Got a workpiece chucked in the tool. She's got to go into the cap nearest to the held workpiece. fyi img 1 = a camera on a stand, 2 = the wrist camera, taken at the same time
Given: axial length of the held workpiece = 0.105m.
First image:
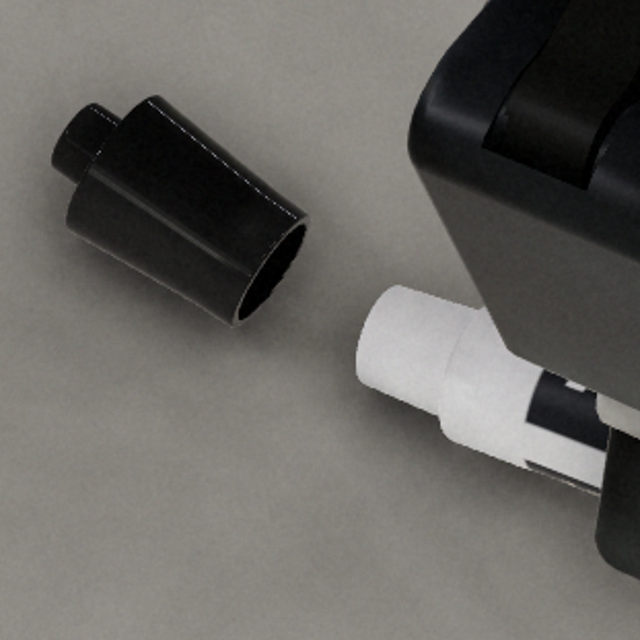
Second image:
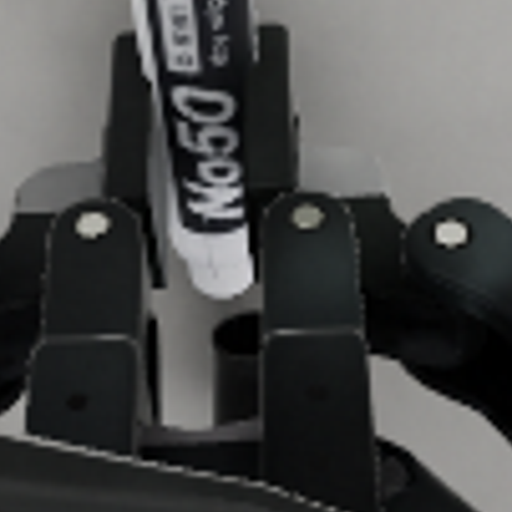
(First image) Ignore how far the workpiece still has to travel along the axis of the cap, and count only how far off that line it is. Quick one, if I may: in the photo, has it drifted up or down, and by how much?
Up, 1 mm
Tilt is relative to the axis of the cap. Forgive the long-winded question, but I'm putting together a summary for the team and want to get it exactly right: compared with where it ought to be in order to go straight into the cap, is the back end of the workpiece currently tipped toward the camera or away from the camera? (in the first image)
Toward
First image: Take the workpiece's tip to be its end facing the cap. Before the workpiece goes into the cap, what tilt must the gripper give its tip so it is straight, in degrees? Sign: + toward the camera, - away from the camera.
+15°
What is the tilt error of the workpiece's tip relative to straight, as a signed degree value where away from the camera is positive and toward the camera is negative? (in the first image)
+15°
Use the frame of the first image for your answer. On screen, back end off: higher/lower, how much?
Higher, 13°
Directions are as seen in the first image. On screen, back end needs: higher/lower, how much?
Lower, 13°
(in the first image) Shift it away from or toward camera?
Toward
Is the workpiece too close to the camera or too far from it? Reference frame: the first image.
Too far
